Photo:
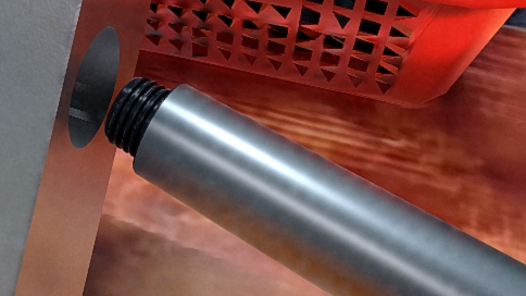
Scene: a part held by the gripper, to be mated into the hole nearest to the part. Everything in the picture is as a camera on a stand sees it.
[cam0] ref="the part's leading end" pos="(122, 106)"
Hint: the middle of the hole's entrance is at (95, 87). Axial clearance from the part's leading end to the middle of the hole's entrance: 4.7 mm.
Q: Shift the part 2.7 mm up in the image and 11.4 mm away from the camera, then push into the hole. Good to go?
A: Not yet. That move goes the wrong way. Swing the part's rear end 13° up in the image and 2° away from the camera, pivoting on its leading end. Move the part 2.7 mm up in the image and 11.4 mm towards the camera. Then push it straight in.

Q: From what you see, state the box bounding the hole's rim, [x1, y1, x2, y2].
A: [68, 26, 119, 148]

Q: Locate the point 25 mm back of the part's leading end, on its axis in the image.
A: (209, 156)

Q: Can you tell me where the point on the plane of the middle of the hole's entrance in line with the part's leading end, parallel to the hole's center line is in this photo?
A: (105, 101)

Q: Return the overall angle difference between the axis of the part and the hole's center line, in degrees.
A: 13
